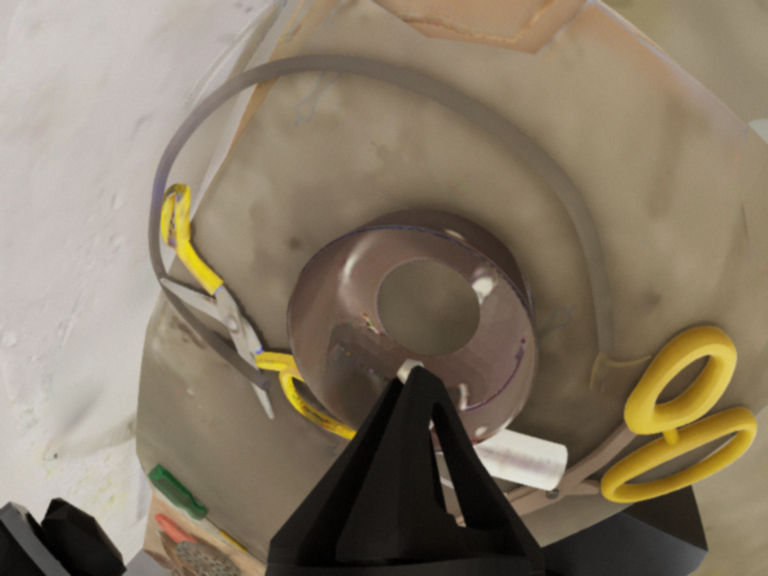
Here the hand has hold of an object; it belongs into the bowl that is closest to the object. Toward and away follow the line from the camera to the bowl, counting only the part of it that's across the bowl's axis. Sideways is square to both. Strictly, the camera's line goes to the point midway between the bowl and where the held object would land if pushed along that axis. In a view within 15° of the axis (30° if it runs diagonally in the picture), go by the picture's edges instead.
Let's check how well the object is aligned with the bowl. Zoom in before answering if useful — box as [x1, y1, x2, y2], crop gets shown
[160, 136, 600, 576]
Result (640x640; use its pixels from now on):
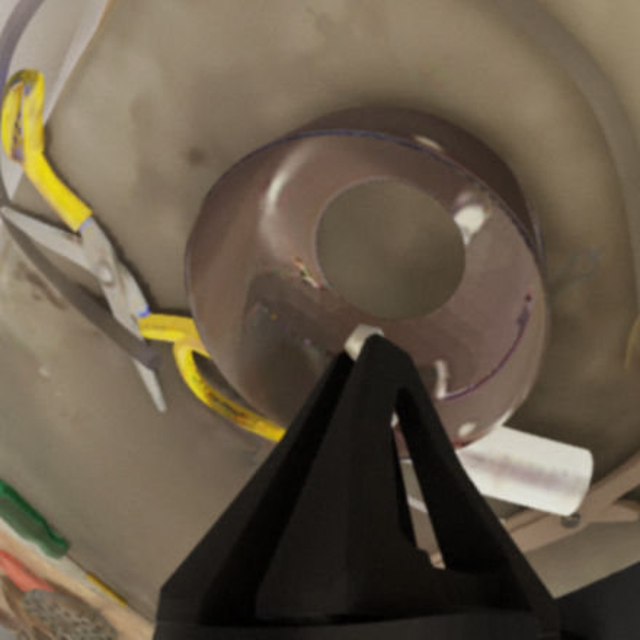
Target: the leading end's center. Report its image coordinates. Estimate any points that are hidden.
(369, 340)
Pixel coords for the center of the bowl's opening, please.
(351, 324)
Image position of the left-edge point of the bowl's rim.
(190, 237)
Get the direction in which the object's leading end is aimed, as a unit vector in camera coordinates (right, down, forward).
[0.34, -0.36, 0.87]
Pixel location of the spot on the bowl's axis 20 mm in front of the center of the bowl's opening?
(326, 367)
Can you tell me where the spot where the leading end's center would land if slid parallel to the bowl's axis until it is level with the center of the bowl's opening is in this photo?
(371, 334)
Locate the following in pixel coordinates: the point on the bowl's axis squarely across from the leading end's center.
(348, 329)
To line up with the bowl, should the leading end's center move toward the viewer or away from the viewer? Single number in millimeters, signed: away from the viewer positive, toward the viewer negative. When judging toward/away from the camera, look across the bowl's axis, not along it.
0.0
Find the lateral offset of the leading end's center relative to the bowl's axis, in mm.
6.3 mm
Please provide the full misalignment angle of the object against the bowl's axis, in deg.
1 deg
